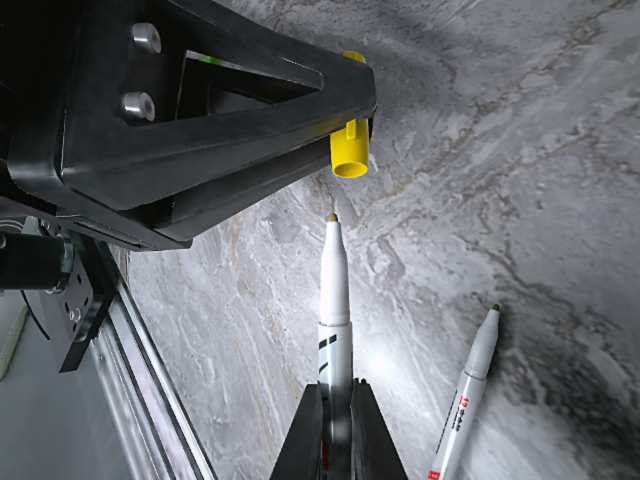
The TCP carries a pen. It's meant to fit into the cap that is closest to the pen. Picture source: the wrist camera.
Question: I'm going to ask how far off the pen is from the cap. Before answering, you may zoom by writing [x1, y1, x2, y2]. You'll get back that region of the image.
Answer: [220, 110, 440, 330]
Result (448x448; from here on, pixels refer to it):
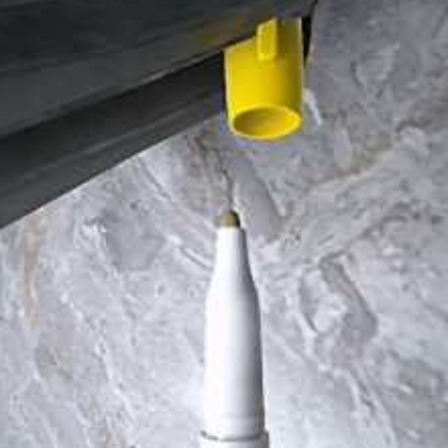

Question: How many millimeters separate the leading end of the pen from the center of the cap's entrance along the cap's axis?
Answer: 13.7 mm

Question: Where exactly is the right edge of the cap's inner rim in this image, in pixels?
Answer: [297, 122]

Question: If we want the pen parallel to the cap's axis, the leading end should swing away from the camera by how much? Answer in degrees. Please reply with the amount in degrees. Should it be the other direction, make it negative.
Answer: 12

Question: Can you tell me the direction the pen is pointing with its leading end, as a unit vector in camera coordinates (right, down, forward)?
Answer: [-0.01, -1.00, 0.03]

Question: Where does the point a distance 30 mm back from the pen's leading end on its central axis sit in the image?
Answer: [234, 416]

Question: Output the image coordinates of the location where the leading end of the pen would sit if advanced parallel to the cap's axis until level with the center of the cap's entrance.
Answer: [230, 123]

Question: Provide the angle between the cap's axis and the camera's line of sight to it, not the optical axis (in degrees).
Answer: 64 degrees

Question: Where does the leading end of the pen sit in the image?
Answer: [231, 209]

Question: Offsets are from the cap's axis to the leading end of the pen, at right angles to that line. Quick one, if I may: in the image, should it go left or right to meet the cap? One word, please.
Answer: right

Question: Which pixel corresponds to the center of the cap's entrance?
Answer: [265, 123]

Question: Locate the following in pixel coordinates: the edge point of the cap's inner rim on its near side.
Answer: [265, 108]

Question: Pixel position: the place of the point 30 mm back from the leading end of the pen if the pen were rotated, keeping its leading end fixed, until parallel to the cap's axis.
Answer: [233, 420]
